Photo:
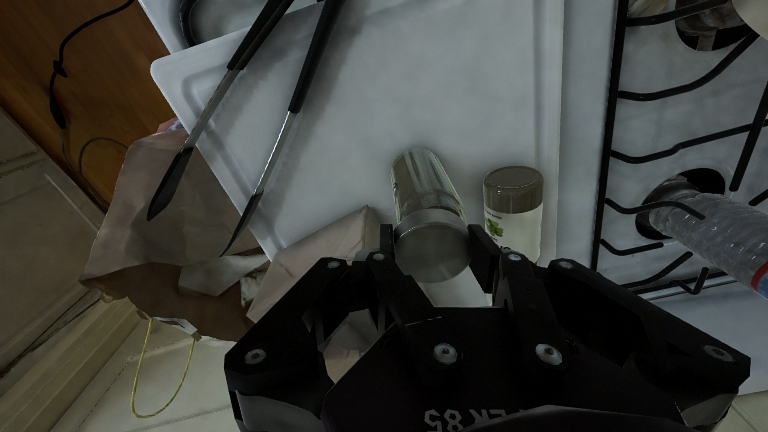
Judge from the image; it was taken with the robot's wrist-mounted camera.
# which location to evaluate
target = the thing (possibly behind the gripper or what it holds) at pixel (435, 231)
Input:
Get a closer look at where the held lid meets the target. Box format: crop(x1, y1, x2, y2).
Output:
crop(360, 160, 510, 310)
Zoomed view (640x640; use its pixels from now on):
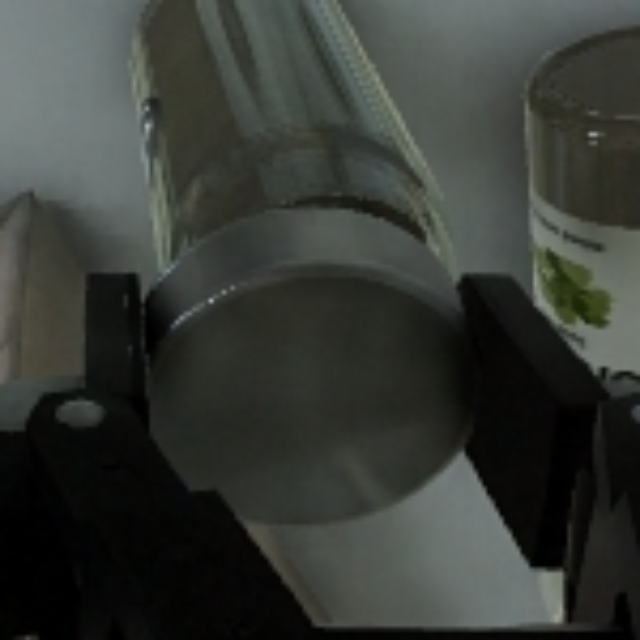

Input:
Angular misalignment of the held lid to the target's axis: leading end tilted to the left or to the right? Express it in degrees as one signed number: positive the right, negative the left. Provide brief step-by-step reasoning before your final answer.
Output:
Leading end at (295, 345)
10 mm back along its center line: (307, 394)
If it were straight, that would be at (309, 392)
The difference has a component of 2.5 px to the left
At about 7.86 px/mm, that's 2.5 / 7.86 = 0.3 mm
Its back end leans asin(0.3 / 10) = 2° that way, so its leading end points to the right
Answer: +2

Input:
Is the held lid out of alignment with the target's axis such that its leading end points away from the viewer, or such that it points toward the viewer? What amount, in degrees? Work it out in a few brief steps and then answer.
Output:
If it were straight, the held lid would be seen about 38° from end-on
It's seen about 39° from end-on
Its back end leans 39 - 38 = 1° away from the viewer, so its leading end points toward the viewer
Answer: toward, 1 degree

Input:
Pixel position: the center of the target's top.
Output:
(321, 305)

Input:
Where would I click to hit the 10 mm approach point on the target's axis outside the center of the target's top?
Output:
(335, 348)

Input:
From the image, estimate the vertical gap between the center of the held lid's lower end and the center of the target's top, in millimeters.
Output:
7.2 mm

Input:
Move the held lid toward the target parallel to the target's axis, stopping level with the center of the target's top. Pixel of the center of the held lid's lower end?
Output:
(287, 314)
